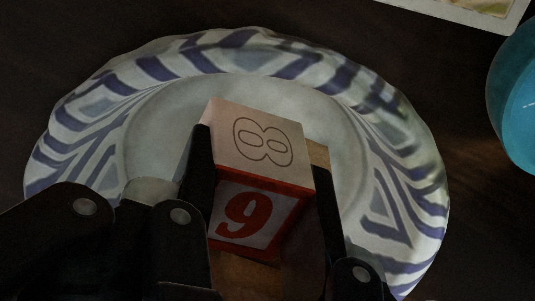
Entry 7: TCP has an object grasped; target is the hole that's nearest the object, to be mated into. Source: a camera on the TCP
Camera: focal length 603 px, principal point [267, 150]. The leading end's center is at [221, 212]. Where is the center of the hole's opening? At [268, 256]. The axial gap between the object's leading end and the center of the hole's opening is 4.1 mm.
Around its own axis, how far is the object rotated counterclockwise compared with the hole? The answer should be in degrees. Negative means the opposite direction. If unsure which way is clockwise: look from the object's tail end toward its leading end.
8.3

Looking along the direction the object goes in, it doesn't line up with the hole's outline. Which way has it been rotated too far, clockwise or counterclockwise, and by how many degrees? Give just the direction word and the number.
counterclockwise 8.3

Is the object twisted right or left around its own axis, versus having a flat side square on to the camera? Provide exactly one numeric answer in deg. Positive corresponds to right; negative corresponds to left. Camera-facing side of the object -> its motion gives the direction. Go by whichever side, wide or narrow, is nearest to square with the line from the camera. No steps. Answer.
24.0

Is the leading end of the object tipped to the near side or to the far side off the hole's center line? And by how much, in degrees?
4.6° to the far side

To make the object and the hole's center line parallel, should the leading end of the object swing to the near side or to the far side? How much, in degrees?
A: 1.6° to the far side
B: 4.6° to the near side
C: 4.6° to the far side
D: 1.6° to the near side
B

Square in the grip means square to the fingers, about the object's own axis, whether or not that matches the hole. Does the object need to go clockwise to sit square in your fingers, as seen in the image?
Yes

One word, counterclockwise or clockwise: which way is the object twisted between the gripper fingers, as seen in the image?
counterclockwise
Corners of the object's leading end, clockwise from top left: [176, 166], [261, 188], [270, 261], [174, 241]
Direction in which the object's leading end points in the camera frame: [-0.42, 0.70, 0.58]
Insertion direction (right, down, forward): [-0.42, 0.75, 0.51]
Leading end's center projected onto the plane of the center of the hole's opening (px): [216, 222]
